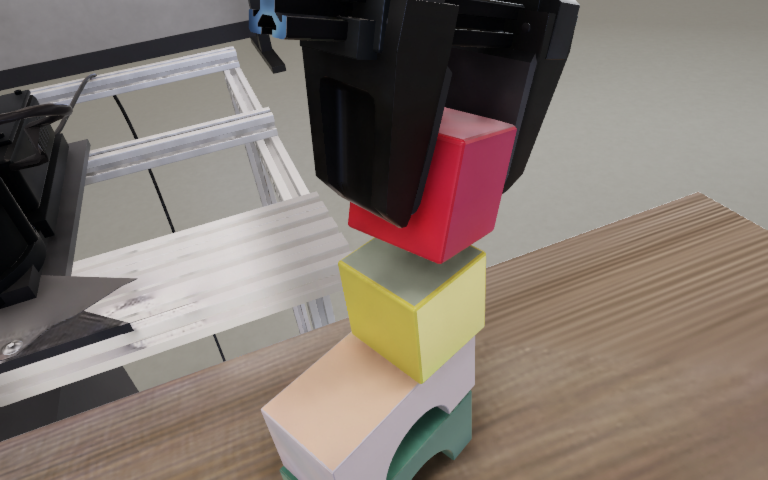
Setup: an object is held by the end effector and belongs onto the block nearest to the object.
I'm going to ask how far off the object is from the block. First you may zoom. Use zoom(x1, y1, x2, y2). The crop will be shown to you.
zoom(250, 30, 570, 350)
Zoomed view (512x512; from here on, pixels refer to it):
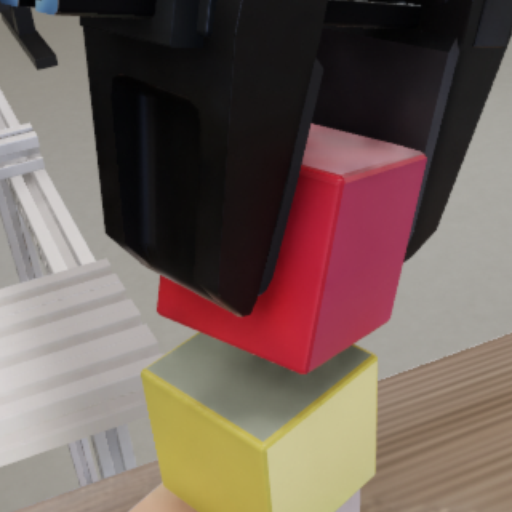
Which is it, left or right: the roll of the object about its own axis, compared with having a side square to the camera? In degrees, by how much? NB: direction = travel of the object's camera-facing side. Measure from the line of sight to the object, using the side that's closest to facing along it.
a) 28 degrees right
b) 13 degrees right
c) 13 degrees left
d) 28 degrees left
d
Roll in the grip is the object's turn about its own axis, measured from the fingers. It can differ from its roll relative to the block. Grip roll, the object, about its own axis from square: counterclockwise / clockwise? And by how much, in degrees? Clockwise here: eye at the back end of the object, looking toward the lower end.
9 degrees counterclockwise
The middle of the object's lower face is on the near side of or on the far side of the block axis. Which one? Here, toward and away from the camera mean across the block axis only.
far side
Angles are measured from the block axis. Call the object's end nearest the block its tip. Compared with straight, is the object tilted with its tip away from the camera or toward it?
It's tilted with its tip toward the camera.
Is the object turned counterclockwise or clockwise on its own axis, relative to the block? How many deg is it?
10 degrees counterclockwise
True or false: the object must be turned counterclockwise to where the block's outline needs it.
False
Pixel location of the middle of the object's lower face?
[276, 319]
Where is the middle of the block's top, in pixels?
[257, 361]
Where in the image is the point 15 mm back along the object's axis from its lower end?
[290, 234]
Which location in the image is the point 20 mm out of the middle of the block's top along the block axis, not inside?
[248, 263]
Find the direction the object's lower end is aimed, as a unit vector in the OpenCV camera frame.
[-0.12, 0.90, 0.42]
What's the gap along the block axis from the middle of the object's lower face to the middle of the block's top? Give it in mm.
6.8 mm
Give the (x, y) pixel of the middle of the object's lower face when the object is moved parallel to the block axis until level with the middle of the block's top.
[278, 350]
